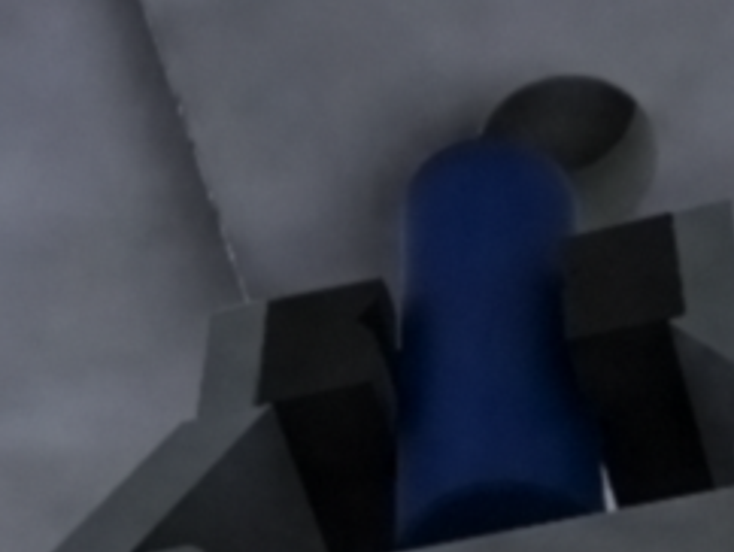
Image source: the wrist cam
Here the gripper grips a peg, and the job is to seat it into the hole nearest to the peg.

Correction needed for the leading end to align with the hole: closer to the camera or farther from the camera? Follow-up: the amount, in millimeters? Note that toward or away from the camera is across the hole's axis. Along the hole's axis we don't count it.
0.9 mm closer
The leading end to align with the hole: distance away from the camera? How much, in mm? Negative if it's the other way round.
-0.9
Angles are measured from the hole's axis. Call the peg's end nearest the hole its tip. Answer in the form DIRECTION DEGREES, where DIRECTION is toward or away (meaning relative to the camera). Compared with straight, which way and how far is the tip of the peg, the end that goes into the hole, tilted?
toward 5
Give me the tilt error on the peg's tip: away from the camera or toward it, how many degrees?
Toward the camera, 5°
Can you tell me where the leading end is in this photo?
(489, 209)
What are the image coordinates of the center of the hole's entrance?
(566, 159)
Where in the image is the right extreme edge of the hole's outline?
(656, 139)
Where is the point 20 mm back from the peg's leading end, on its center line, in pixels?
(494, 338)
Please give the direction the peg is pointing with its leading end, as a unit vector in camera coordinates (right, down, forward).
[0.05, -0.48, 0.87]
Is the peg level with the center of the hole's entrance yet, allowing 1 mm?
No
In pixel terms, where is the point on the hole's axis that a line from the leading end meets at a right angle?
(572, 182)
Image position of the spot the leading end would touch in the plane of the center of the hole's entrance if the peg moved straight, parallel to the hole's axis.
(485, 185)
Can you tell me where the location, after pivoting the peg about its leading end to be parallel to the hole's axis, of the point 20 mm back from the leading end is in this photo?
(509, 319)
